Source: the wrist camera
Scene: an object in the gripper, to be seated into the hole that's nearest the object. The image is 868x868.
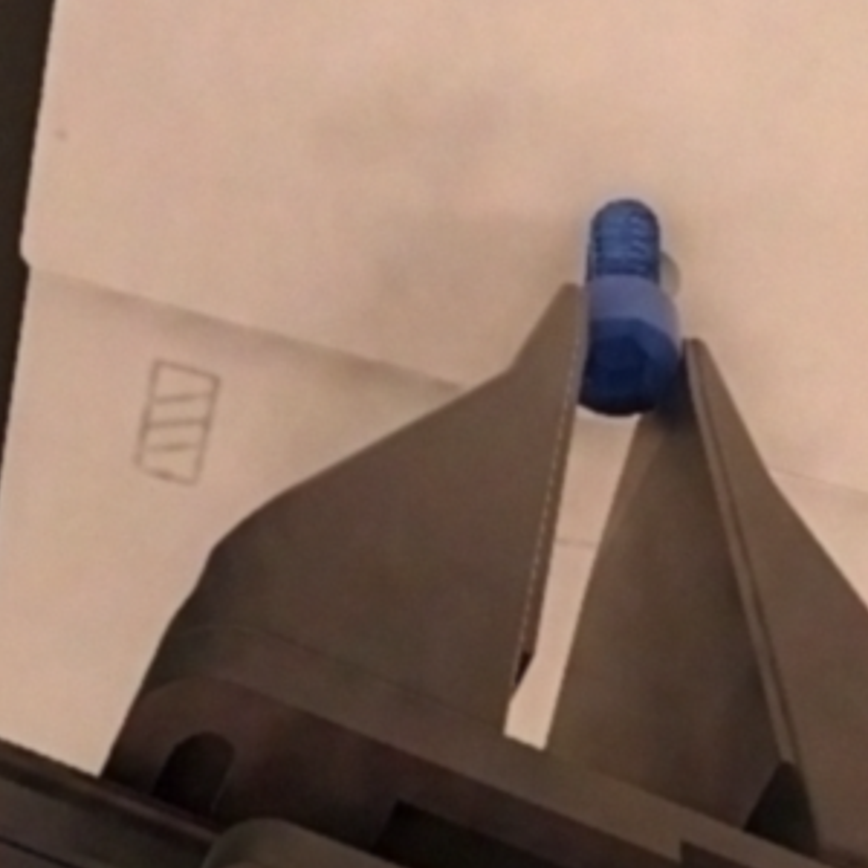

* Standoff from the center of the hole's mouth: 2.1 mm
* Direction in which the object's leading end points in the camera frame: [0.03, -0.42, 0.90]
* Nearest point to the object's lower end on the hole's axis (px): (642, 289)
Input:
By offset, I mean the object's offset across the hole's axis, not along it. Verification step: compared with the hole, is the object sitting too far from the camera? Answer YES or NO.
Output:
NO
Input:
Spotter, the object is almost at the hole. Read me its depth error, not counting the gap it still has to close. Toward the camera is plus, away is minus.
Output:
+8.0 mm
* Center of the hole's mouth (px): (643, 279)
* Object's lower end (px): (625, 229)
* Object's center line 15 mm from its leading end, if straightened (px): (616, 299)
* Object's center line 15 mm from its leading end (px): (622, 298)
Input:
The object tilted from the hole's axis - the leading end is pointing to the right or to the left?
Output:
Left
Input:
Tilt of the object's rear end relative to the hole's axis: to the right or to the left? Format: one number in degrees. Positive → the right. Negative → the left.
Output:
2
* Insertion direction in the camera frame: [0.07, -0.43, 0.90]
